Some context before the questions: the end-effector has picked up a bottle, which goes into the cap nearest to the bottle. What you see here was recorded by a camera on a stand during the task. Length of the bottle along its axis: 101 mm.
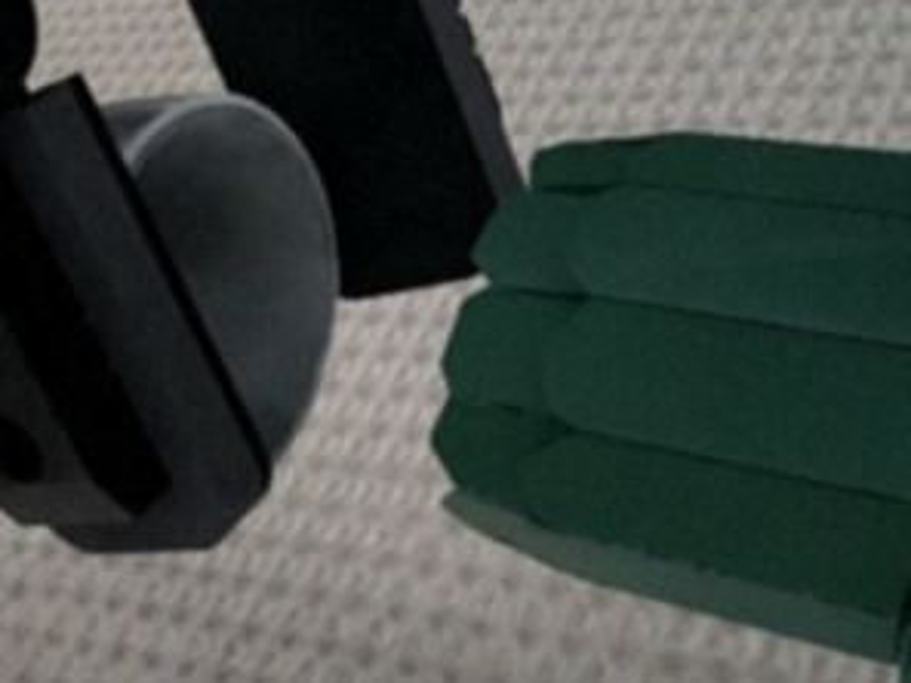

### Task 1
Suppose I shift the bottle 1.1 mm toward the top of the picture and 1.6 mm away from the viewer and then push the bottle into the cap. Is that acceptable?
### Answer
No. Swing the bottle's tail end 7° toward the top of the picture and 9° toward the viewer, pivoting on its leading end. Then make that move, and push it straight in.
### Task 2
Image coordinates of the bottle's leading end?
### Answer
[513, 338]
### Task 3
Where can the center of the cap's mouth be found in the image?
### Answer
[219, 309]
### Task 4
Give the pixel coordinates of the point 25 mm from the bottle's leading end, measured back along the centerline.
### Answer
[880, 406]
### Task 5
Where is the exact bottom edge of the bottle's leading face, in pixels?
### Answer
[467, 526]
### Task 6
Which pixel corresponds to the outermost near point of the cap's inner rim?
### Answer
[93, 301]
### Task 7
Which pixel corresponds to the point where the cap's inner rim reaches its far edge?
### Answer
[326, 315]
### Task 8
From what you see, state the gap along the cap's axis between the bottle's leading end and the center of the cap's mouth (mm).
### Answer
29.7 mm
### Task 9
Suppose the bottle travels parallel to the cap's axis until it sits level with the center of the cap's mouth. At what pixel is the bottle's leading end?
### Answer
[207, 320]
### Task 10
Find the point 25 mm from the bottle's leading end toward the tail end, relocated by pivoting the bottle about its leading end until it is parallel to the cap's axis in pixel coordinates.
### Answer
[877, 359]
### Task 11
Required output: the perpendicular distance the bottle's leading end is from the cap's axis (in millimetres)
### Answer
2.0 mm
